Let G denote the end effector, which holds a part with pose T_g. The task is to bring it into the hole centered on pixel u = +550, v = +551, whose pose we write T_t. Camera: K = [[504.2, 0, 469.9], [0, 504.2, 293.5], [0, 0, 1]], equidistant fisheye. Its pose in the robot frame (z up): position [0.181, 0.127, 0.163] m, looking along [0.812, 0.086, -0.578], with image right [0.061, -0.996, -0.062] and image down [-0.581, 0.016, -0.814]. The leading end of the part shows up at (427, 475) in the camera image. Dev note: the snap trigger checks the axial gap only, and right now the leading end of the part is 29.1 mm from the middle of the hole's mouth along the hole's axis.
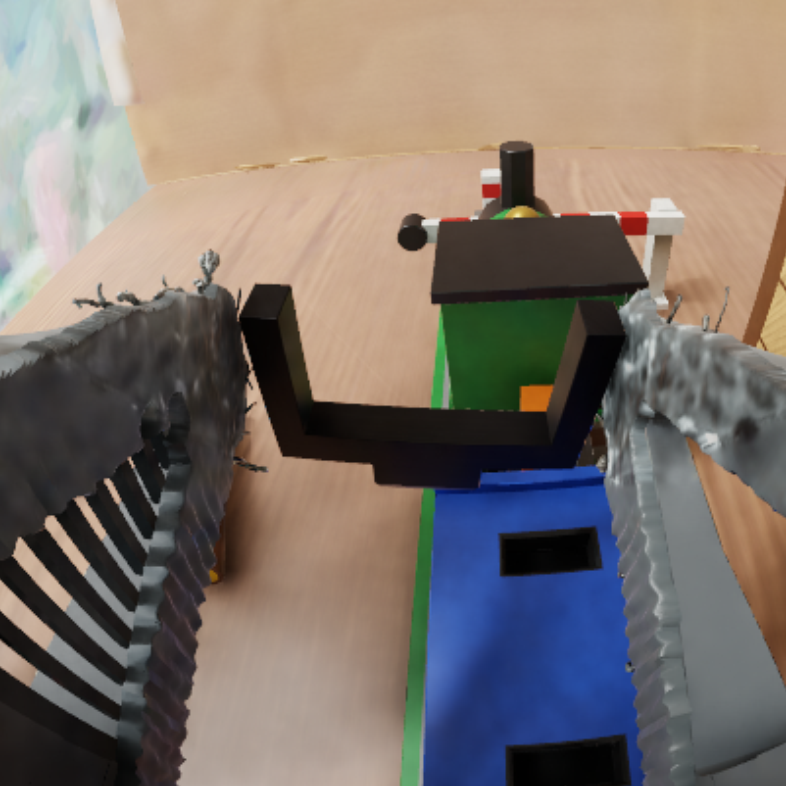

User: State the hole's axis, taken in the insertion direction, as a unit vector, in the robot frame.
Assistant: [0.00, 0.00, -1.00]
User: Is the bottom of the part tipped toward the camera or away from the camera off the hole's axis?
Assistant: away
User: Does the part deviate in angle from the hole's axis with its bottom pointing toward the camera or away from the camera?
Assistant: away
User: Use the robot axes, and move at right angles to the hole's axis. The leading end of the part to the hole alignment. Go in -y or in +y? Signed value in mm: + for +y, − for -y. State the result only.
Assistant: -26
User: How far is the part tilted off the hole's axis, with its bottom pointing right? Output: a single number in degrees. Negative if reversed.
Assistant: -8
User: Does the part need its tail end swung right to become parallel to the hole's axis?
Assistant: no
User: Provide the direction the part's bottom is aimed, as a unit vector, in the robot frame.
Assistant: [0.03, 0.14, -0.99]
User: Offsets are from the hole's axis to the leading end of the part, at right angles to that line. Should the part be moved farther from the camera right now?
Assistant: No
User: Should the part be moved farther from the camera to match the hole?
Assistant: No
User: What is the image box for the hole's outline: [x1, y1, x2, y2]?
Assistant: [503, 530, 597, 572]
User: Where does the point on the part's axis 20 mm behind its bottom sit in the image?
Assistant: (429, 413)
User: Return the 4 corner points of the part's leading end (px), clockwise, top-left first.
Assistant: (380, 457), (475, 461), (476, 492), (377, 488)
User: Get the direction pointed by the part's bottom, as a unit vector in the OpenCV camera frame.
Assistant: [-0.08, 0.79, 0.61]
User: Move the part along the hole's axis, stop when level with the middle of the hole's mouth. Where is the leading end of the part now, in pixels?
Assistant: (442, 540)
